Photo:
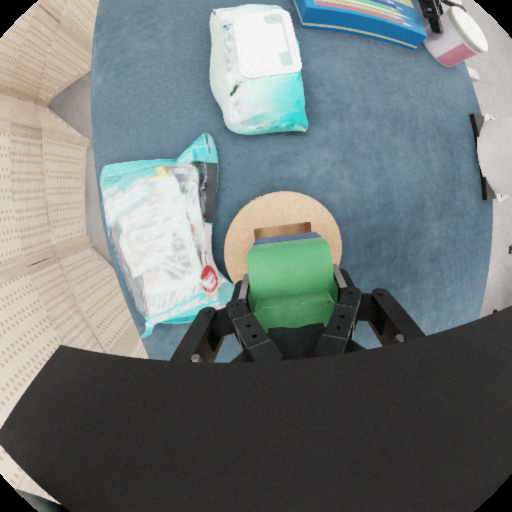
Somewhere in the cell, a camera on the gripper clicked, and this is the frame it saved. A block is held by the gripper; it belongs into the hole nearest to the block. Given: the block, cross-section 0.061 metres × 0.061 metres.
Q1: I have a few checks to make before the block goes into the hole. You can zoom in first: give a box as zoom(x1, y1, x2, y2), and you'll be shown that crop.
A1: zoom(210, 170, 340, 300)
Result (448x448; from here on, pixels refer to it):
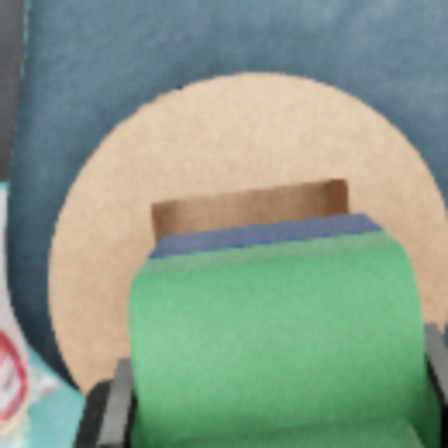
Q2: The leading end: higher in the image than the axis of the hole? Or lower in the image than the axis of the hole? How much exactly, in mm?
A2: Lower, 5.5 mm
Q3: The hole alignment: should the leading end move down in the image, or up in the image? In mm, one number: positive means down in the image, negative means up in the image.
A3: -5.5
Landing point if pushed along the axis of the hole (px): (260, 303)
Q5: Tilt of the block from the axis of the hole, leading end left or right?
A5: Right
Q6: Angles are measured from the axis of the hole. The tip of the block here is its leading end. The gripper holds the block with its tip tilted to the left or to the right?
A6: The tip is tilted to the right.
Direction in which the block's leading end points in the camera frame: [0.11, -0.22, 0.97]
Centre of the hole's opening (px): (260, 287)
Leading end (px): (274, 323)
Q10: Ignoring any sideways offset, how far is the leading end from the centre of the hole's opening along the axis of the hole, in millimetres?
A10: Unclear at this size: roughly 10 to 37 mm. A closer look would help.
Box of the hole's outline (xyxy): [149, 177, 360, 392]
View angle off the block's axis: 14.9°
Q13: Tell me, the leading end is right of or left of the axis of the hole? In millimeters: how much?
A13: Right, 0.3 mm
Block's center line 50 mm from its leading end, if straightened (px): (314, 381)
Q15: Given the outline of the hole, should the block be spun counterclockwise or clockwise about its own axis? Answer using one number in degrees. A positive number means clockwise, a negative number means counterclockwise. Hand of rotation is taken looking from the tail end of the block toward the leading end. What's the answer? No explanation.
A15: 0.8
